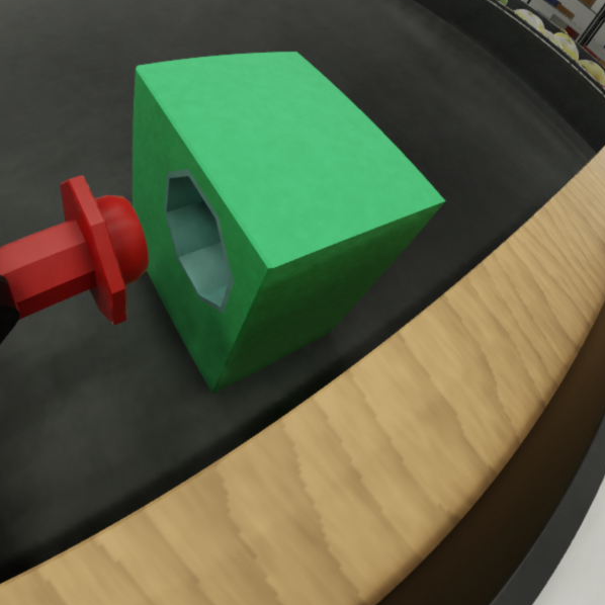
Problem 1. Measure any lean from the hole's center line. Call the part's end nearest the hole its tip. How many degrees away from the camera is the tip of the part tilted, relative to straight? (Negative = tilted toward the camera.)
4°

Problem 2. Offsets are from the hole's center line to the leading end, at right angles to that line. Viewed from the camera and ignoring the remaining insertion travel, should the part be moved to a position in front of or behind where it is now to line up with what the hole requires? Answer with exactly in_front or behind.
behind

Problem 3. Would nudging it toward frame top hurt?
Yes

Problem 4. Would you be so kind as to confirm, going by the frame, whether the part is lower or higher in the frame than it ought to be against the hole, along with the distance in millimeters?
Higher, 5.6 mm
